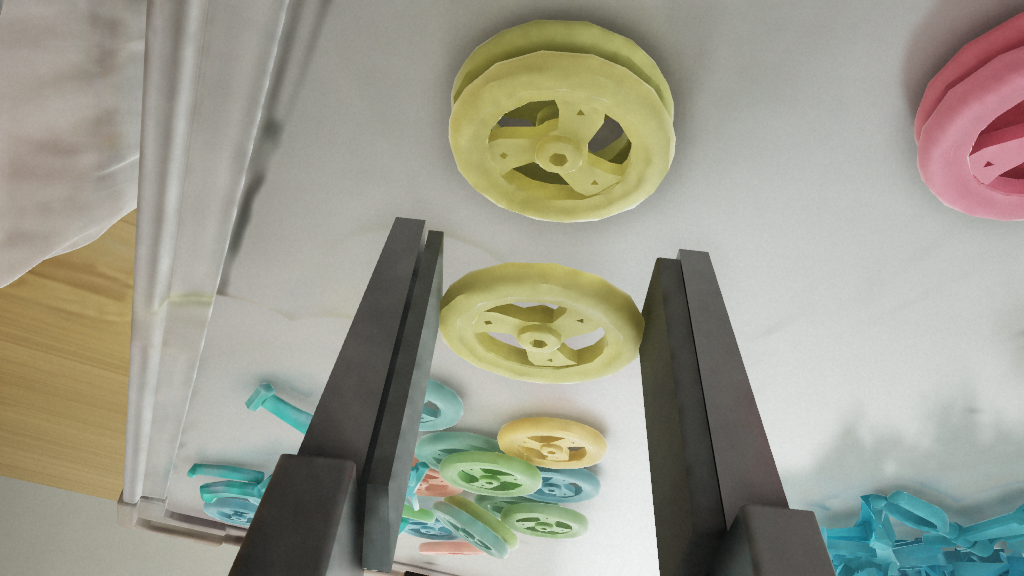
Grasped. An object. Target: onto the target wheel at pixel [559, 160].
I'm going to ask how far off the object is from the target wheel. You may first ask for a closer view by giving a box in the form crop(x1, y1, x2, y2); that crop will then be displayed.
crop(340, 20, 780, 460)
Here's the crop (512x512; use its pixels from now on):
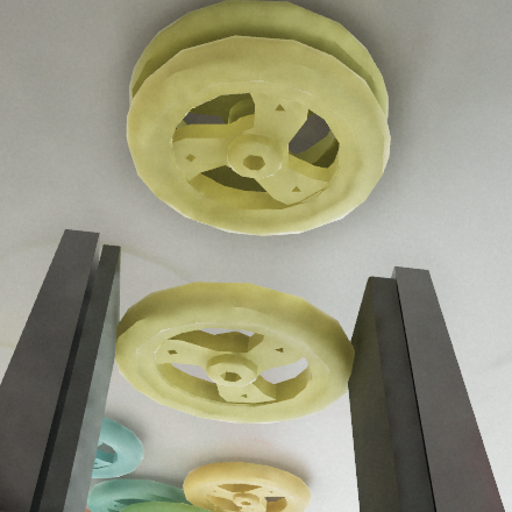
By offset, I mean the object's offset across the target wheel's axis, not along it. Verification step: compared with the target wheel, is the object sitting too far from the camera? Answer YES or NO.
YES
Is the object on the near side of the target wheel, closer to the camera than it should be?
No
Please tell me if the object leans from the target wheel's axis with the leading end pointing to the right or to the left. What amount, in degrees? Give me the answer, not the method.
0°
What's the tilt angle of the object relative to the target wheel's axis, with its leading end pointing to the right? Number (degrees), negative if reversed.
0
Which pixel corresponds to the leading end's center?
(234, 342)
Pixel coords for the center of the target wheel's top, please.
(254, 162)
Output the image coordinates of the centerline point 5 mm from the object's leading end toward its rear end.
(230, 376)
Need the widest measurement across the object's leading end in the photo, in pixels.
236 px
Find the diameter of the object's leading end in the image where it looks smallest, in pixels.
121 px
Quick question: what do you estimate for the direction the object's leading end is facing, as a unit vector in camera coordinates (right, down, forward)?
[0.12, -0.84, 0.53]
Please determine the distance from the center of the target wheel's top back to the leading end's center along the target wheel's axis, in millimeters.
12.4 mm
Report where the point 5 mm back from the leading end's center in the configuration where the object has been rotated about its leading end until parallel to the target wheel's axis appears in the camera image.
(230, 376)
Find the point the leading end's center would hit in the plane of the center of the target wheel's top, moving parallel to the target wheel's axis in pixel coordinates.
(243, 263)
